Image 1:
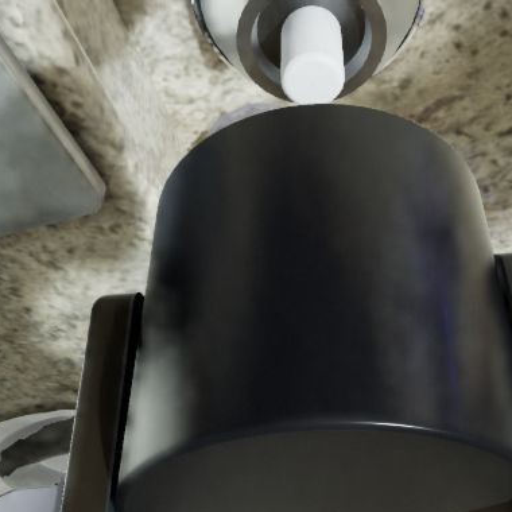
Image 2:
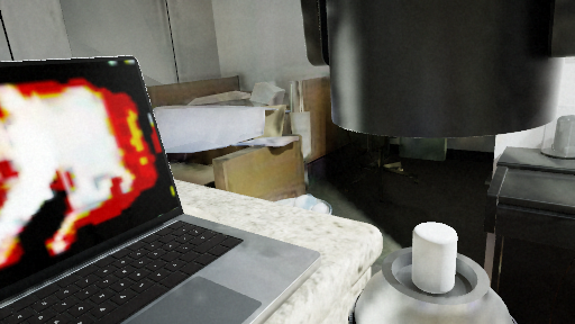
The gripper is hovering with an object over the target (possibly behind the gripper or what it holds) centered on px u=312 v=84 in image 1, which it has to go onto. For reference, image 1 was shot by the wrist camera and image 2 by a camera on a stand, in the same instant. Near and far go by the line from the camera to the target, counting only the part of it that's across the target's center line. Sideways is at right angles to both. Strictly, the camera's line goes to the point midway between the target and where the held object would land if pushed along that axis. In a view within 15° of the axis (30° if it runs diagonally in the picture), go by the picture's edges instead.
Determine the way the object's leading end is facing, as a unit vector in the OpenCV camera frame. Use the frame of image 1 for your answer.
[0.01, -0.80, 0.60]
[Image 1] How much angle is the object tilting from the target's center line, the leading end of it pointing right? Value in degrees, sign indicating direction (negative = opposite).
-0.2
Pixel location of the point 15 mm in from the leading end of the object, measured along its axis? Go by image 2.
(434, 52)
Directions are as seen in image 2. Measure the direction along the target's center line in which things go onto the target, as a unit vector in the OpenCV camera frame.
[0.08, 0.96, 0.28]
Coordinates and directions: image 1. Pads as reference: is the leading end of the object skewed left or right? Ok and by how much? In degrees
0.1 degrees left
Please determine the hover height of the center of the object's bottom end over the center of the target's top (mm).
34
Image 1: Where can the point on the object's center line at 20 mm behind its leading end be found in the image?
(321, 336)
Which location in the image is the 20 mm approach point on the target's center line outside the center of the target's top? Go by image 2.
(437, 163)
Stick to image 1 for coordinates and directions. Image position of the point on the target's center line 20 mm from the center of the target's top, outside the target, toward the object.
(314, 155)
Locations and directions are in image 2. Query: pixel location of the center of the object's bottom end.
(432, 113)
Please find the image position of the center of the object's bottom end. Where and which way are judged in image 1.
(317, 232)
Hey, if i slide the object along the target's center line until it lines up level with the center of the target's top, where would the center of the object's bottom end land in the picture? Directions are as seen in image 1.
(313, 100)
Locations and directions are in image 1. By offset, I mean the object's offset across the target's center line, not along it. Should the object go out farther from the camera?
No
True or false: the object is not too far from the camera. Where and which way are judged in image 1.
False
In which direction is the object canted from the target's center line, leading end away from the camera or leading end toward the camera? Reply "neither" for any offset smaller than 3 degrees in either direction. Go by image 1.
neither
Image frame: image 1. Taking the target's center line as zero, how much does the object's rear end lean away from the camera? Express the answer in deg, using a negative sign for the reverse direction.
1.4
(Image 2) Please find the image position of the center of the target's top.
(434, 229)
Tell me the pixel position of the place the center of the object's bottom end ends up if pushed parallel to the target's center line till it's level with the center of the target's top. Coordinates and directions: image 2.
(428, 234)
